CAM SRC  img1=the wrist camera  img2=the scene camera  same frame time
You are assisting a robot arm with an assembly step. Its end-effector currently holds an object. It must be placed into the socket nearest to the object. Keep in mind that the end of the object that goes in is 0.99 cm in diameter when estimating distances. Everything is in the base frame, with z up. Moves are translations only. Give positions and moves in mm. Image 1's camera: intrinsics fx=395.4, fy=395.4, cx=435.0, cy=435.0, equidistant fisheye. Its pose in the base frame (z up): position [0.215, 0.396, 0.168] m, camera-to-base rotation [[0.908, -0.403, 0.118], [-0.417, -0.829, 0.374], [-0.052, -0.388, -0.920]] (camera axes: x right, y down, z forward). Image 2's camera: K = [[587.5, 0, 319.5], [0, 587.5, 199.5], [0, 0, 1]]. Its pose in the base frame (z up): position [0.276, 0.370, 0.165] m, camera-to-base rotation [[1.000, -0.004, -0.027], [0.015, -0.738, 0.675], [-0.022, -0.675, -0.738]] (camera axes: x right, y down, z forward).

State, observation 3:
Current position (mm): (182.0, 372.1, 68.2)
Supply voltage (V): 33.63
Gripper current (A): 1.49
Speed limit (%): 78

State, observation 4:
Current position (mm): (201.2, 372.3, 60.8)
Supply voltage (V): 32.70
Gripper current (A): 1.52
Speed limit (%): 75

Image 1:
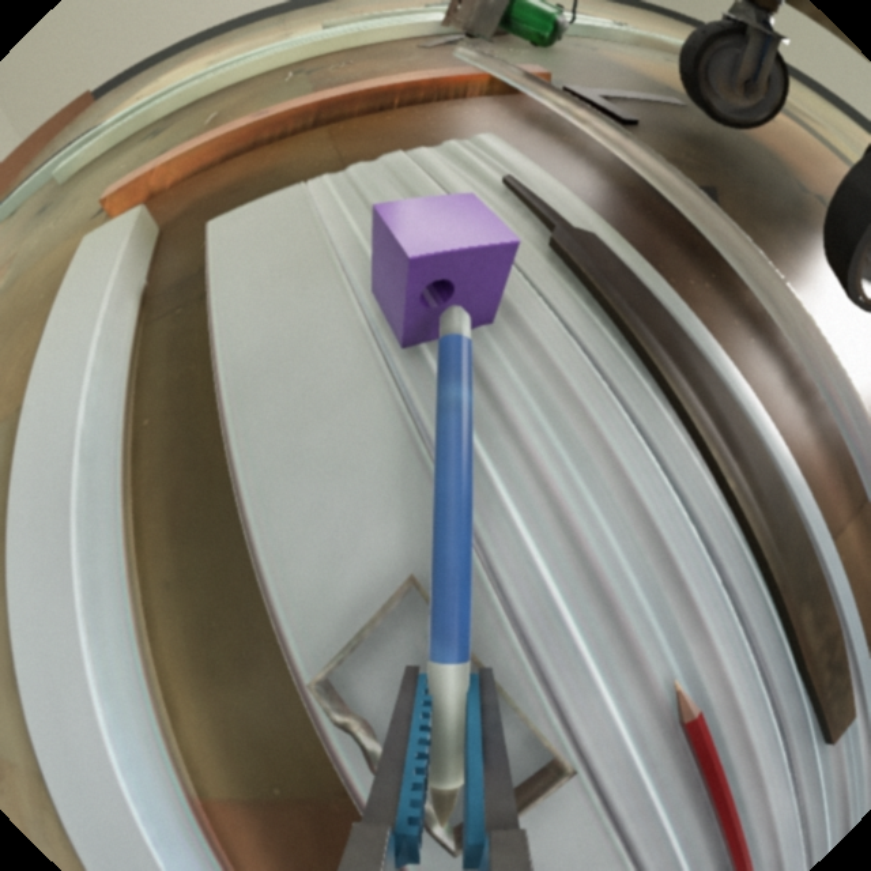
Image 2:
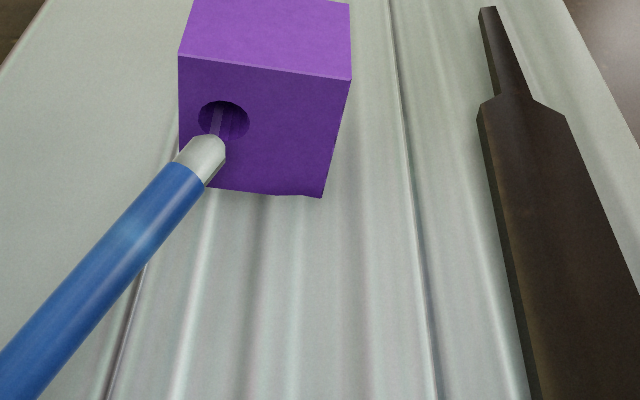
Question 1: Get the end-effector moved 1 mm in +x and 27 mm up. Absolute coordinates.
(202.2, 372.3, 87.8)
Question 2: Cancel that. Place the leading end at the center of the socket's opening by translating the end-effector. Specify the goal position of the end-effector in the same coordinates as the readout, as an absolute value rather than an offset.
(200.8, 384.8, 56.5)
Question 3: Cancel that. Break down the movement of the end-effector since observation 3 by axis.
(19.2, 0.2, -7.4)
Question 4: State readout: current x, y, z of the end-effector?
(201.2, 372.3, 60.8)
